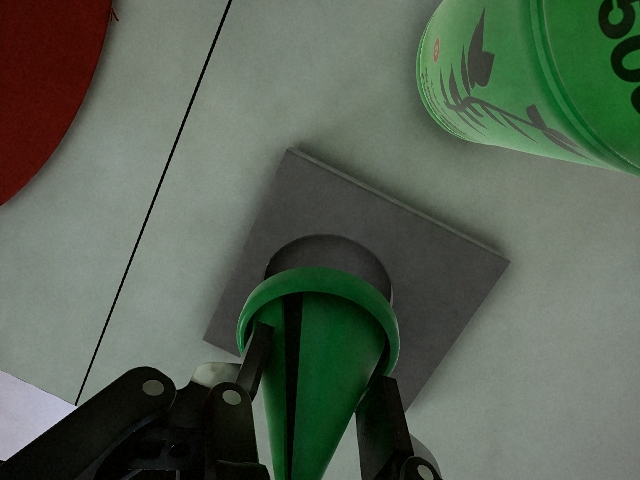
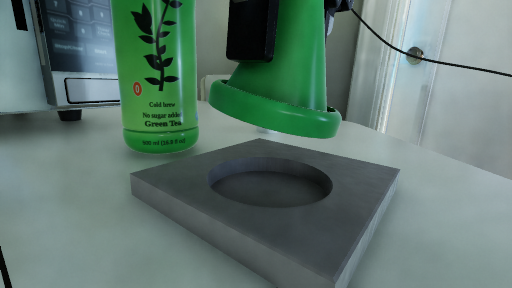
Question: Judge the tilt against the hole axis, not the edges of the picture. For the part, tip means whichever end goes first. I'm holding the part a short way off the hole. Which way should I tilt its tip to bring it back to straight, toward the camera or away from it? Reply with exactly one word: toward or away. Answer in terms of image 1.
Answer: away
